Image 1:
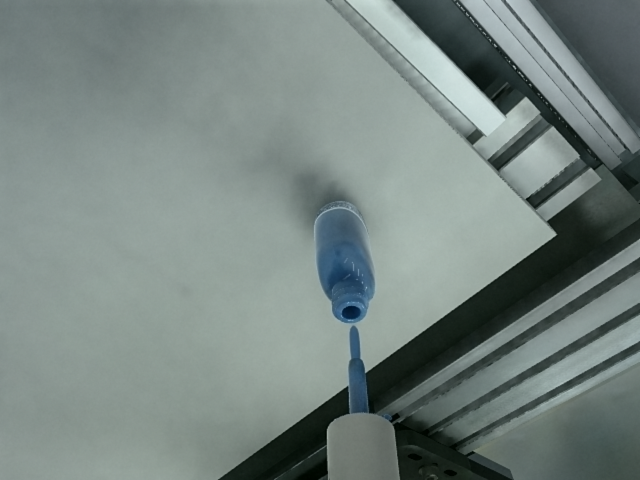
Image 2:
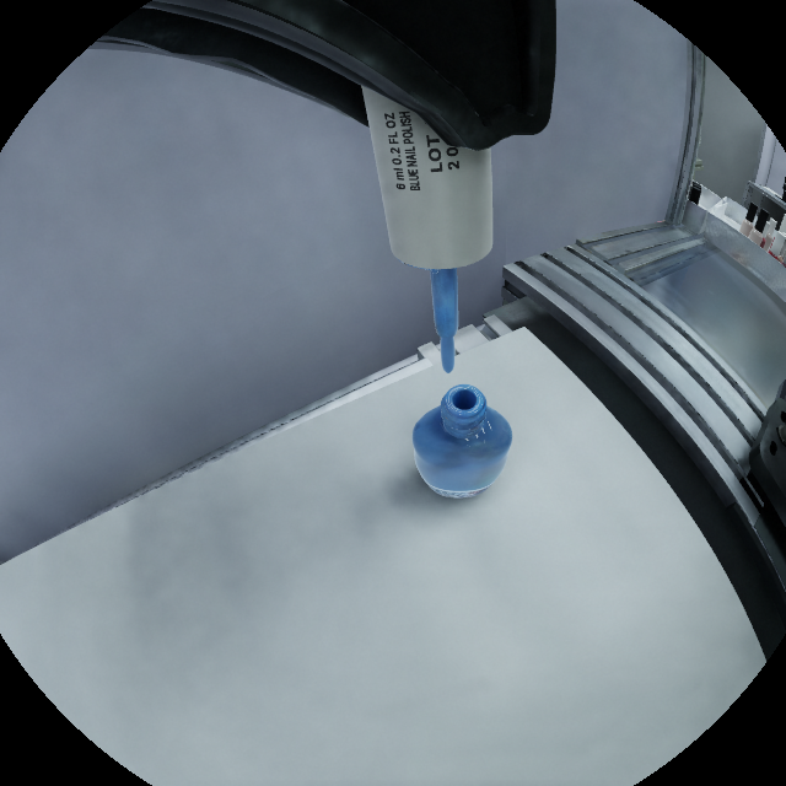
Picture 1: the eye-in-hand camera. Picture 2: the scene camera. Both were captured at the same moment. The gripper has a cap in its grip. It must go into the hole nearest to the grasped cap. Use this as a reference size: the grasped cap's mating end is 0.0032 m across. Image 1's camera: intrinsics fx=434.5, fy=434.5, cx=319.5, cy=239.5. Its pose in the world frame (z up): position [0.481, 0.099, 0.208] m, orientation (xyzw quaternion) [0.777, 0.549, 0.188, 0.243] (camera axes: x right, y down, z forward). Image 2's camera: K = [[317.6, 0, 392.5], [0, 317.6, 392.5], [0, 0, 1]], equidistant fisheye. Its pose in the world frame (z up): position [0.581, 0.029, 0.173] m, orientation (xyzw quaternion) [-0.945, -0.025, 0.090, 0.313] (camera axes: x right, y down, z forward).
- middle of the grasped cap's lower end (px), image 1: (353, 326)
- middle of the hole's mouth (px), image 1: (351, 312)
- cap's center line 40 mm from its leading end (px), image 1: (362, 454)
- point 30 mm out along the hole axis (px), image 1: (360, 390)
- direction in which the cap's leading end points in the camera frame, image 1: [0.01, -0.60, 0.80]
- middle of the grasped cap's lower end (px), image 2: (448, 371)
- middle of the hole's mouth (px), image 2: (464, 399)
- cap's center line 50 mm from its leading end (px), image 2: (432, 150)
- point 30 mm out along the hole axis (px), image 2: (466, 308)
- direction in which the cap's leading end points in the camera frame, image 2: [0.16, 0.56, 0.81]
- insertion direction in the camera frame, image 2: [0.15, 0.60, 0.79]
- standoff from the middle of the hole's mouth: 10.2 mm
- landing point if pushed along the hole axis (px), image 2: (449, 396)
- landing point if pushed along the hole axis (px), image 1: (350, 303)
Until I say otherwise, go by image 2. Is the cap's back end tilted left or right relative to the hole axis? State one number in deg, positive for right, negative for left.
0
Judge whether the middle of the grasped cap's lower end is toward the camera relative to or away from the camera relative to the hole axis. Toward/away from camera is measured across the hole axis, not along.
away
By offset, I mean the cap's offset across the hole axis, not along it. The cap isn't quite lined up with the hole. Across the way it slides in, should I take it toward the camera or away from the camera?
toward
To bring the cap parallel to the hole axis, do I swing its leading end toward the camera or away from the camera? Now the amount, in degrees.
toward, 2°
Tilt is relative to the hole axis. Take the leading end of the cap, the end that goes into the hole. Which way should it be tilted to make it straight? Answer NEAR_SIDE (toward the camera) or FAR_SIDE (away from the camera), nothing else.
NEAR_SIDE
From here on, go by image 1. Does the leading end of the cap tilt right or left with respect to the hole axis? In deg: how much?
right, 2°
